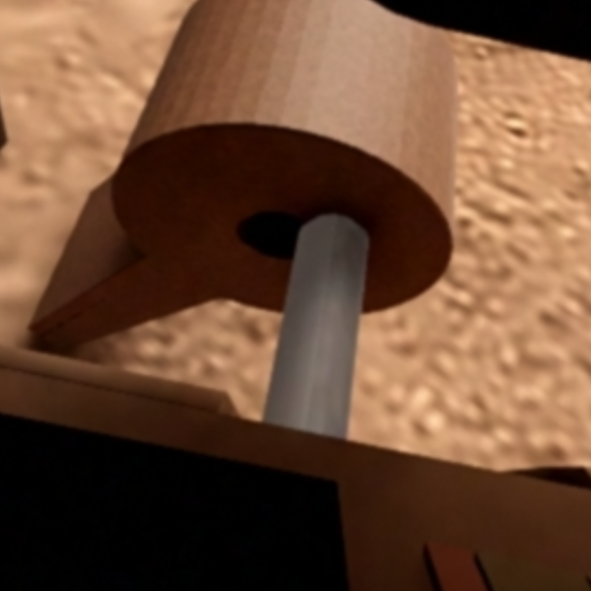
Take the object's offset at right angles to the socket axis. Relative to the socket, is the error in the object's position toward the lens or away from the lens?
Toward the lens

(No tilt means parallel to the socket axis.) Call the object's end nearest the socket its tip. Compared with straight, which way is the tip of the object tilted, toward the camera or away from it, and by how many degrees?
Away from the camera, 8°

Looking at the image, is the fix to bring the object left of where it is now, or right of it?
The fix is to bring it left.

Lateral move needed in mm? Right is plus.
-9.8 mm
